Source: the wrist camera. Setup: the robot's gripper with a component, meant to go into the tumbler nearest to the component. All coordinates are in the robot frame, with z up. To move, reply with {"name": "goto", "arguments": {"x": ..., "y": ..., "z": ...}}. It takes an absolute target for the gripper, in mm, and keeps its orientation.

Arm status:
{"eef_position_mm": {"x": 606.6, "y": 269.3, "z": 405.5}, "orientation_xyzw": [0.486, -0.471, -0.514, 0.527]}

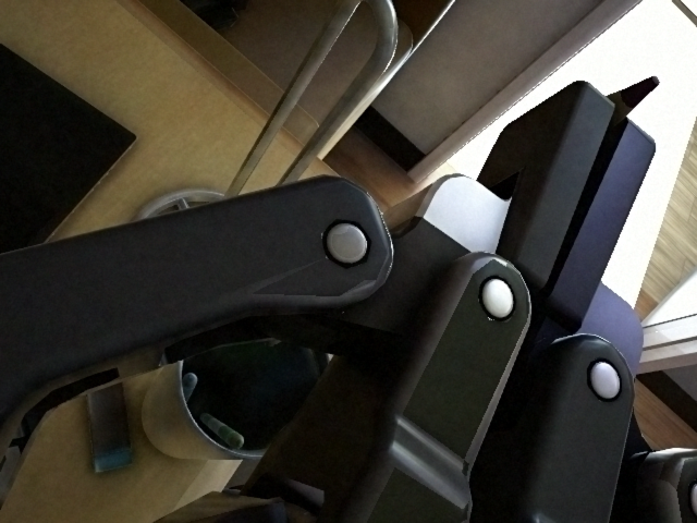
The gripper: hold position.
{"name": "goto", "arguments": {"x": 606.6, "y": 269.3, "z": 405.5}}
